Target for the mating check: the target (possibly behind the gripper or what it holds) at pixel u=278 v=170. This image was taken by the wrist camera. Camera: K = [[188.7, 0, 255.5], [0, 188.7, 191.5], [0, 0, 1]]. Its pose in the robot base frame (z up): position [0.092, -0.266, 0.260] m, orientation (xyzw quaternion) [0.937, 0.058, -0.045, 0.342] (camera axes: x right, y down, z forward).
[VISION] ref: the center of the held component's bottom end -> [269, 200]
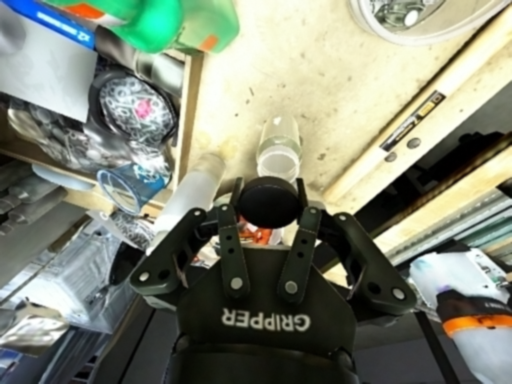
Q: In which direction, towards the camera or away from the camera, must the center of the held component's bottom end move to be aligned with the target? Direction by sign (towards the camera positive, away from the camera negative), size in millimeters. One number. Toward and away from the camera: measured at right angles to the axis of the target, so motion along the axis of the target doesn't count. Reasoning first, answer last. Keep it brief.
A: Leading end at [269, 200], target at [278, 170]
Gap along the axis ≈ 36.2 mm
Pushed straight on, it lands at [271, 175]
Its miss has a component of 6.2 px away from the camera
Scale that way ≈ 0.85 px/mm
Offset = 6.2 / 0.85 = 7.3 mm
Answer: 7.3

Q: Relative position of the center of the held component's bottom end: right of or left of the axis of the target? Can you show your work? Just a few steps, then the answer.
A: Leading end at [269, 200], target at [278, 170]
Gap along the axis ≈ 36.2 mm
Pushed straight on, it lands at [271, 175]
Its miss has a component of 5.8 px left
Scale that way ≈ 1.02 px/mm
Offset = 5.8 / 1.02 = 5.7 mm
Answer: left

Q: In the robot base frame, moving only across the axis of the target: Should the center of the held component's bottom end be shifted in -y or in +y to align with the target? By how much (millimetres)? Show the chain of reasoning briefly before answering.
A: Move right ≈ 5.7 mm, along [1.00, 0.07, 0.00]
Move away from the camera ≈ -7.3 mm, along [0.07, -1.00, 0.00]
y: 5.7 × 0.07 + -7.3 × -1.0 = 7.7 mm
Answer: +y, 7.7 mm

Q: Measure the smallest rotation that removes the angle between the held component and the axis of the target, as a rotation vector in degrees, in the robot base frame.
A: [1, -1, 0]

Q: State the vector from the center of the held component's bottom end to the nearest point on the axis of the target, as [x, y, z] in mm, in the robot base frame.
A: [5.2, 7.7, 0.0]

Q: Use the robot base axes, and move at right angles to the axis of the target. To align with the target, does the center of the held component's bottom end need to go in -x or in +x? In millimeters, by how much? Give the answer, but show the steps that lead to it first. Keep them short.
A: Move right ≈ 5.7 mm, along [1.00, 0.07, 0.00]
Move away from the camera ≈ -7.3 mm, along [0.07, -1.00, 0.00]
x: 5.7 × 1.0 + -7.3 × 0.07 = 5.2 mm
Answer: +x, 5.2 mm

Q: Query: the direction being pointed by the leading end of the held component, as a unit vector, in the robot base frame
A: [-0.01, -0.01, -1.00]
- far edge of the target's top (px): [276, 186]
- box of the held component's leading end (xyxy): [240, 175, 299, 220]
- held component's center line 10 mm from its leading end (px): [268, 208]
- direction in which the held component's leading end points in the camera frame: [0.11, -0.63, 0.77]
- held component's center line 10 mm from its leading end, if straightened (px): [268, 208]
